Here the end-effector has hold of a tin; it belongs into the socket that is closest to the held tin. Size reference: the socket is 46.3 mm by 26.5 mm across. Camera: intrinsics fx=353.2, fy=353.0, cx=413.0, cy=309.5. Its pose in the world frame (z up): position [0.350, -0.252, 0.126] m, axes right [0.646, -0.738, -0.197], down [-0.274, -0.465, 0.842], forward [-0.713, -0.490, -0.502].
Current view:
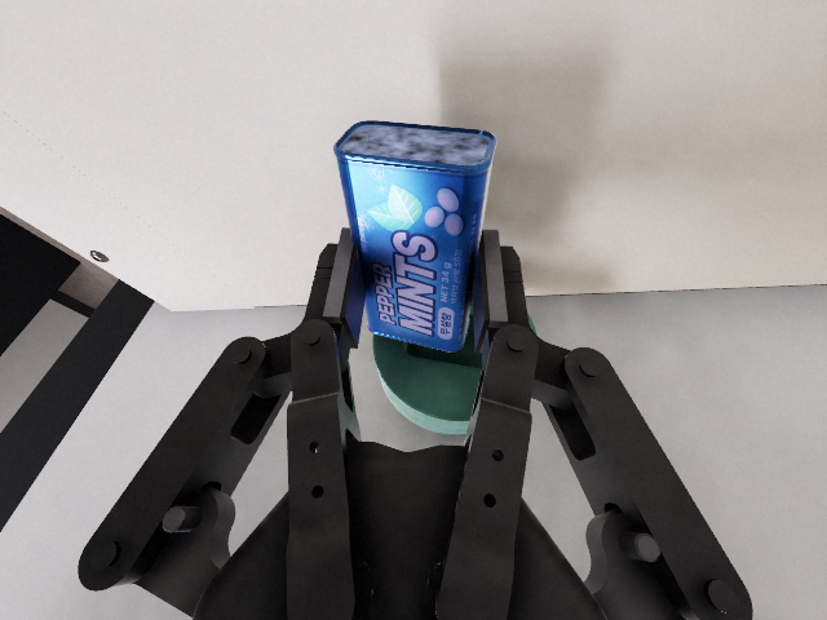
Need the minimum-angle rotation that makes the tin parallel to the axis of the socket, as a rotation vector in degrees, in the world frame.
[6, -7, -1]

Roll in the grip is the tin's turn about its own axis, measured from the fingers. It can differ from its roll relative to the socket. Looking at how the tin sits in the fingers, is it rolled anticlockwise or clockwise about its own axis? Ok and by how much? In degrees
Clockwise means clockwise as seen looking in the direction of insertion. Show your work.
Across its leading end, its midline runs from (372, 312) to (467, 334)
Square in the fingers, that would run from (369, 321) to (467, 324)
So it's rolled about 13° clockwise
Answer: 13 degrees clockwise

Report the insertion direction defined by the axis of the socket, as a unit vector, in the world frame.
[-0.74, -0.67, 0.00]

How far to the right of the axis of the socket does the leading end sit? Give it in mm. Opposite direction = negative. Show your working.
Leading end at (418, 322), socket at (454, 337)
Gap along the axis ≈ 13.1 mm
Pushed straight in, it lands at (418, 336)
Its miss has a component of 36.4 px to the left
Scale that way ≈ 2.17 px/mm
Offset = 36.4 / 2.17 = 16.8 mm
Answer: -16.8

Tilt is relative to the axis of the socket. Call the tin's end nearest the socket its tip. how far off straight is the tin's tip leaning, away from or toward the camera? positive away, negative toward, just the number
-10°

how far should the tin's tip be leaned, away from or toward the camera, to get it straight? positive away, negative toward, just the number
+10°

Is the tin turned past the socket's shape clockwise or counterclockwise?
clockwise

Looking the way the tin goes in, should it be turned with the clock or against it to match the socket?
Against it
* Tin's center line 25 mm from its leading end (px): (418, 281)
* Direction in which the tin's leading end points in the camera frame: [0.01, 0.65, 0.76]
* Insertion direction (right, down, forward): [0.02, 0.51, 0.86]
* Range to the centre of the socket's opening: 16.5 cm
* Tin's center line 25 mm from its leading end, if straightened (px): (417, 290)
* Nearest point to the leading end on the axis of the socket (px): (457, 323)
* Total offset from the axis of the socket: 16.9 mm
